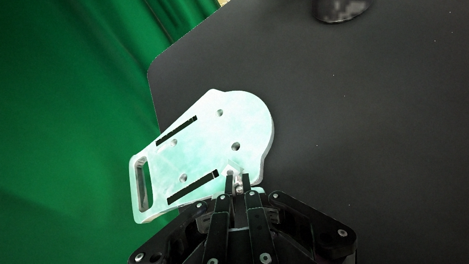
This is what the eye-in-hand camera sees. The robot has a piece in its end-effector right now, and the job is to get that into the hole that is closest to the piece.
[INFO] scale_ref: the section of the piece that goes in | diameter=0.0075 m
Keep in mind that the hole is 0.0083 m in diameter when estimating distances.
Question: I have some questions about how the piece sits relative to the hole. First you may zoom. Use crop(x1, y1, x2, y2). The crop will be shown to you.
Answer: crop(190, 120, 290, 220)
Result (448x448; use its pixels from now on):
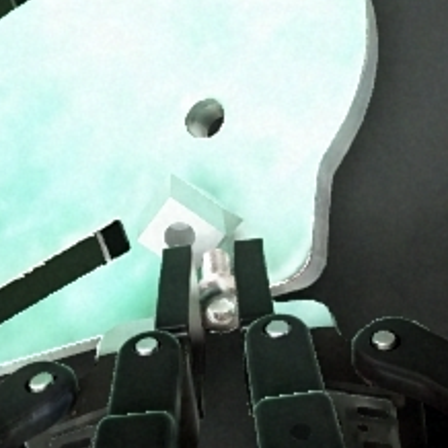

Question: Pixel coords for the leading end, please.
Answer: [216, 261]

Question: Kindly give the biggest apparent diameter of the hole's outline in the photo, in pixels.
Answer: 32 px

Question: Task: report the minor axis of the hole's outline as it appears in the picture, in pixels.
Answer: 30 px

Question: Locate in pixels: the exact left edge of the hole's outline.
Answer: [163, 237]

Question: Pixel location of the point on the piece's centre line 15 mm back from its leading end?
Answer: [219, 291]

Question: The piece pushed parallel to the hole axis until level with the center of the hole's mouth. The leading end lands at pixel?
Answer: [215, 260]

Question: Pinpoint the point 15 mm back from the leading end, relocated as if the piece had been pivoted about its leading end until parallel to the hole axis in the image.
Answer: [219, 289]

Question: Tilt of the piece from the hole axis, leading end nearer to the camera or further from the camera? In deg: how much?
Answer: nearer, 2.6°

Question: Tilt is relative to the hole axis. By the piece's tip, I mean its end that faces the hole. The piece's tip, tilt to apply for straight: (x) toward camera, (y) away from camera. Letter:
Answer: y

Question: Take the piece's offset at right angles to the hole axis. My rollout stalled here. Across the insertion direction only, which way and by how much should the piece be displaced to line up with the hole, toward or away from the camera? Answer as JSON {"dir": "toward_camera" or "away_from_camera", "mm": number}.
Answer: {"dir": "toward_camera", "mm": 7}

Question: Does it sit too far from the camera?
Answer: Yes.

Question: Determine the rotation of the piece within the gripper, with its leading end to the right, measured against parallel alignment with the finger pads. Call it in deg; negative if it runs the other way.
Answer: -2.2
